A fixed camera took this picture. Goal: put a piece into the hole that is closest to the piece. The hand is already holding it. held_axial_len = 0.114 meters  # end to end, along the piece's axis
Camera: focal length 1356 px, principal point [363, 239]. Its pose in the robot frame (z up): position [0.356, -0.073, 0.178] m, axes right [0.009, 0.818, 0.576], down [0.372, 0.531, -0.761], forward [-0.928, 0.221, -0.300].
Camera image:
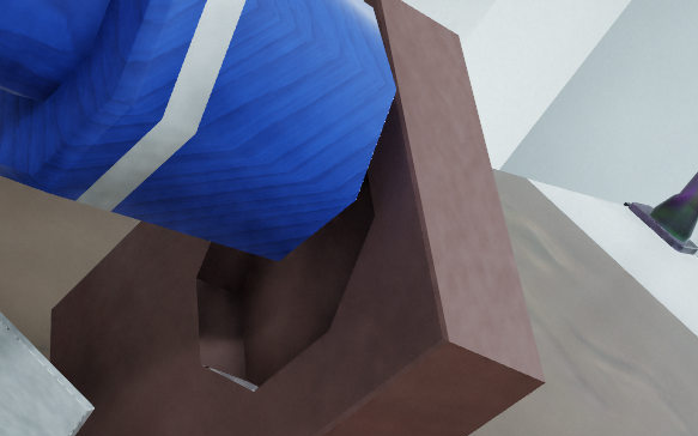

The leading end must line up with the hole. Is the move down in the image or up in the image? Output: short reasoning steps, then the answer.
Leading end at [294, 127], hole at [278, 249]
Gap along the axis ≈ 10.4 mm
Pushed straight in, it lands at [329, 145]
Its miss has a component of 116.0 px up in the image
Scale that way ≈ 4.37 px/mm
Offset = 116.0 / 4.37 = 26.5 mm
So: Down
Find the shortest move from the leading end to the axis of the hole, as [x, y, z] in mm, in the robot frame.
[7.7, 3.2, -25.2]
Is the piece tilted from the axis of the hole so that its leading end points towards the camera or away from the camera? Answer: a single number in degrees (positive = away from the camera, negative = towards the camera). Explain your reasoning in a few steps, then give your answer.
Leading end at [294, 127]
50 mm back along its center line: [110, 40]
If it were straight, that would be at [102, 30]
The difference has a component of 10.1 px towards the camera
At about 1.82 px/mm, that's 10.1 / 1.82 = 5.5 mm
Its rear end leans asin(5.5 / 50) = 6° that way, so its leading end points away from the camera
So: 6
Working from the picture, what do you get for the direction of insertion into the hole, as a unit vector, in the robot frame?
[-0.38, 0.92, 0.00]
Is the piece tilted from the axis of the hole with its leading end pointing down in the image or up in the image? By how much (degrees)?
Up, 1°
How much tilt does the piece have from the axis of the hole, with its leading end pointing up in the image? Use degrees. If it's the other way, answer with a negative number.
1
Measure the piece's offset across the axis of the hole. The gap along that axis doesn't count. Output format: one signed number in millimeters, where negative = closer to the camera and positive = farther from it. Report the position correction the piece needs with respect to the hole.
1.1
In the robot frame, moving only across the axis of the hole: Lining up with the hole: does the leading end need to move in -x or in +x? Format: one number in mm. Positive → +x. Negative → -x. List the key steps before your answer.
Move down in the image ≈ 26.5 mm, along [0.32, 0.13, -0.94]
Move away from the camera ≈ 1.1 mm, along [-0.86, -0.36, -0.35]
x: 26.5 × 0.32 + 1.1 × -0.86 = 7.5 mm
So: 7.5
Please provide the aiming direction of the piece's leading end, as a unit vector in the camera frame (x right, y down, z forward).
[0.70, 0.29, 0.65]
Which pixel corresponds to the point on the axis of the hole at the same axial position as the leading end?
[241, 233]
